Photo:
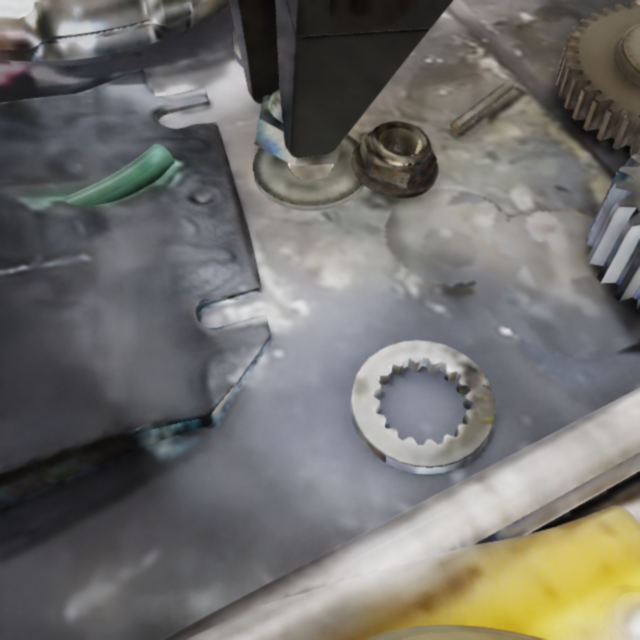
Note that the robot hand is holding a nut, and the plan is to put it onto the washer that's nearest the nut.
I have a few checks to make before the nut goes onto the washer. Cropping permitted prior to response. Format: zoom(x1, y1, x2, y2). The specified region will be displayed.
zoom(170, 70, 390, 290)
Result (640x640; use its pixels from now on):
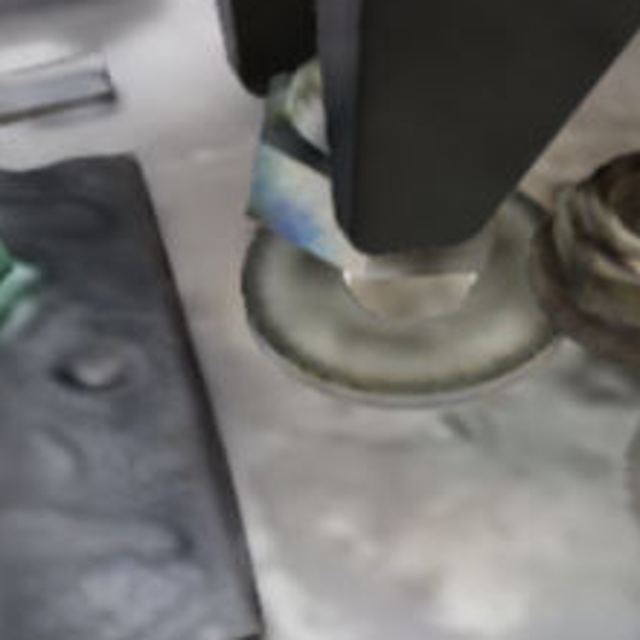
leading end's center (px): (367, 210)
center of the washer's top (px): (409, 271)
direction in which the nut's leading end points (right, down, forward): [-0.25, 0.72, 0.65]
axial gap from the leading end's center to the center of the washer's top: 6.3 mm
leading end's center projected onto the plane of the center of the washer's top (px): (370, 267)
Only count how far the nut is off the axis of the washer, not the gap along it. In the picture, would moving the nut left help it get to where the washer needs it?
No
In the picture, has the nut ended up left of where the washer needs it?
Yes
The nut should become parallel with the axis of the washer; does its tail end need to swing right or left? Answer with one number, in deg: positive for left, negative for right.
15.5
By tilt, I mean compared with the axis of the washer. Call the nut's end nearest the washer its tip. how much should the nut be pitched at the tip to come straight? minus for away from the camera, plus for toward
-11.7°
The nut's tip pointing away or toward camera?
toward
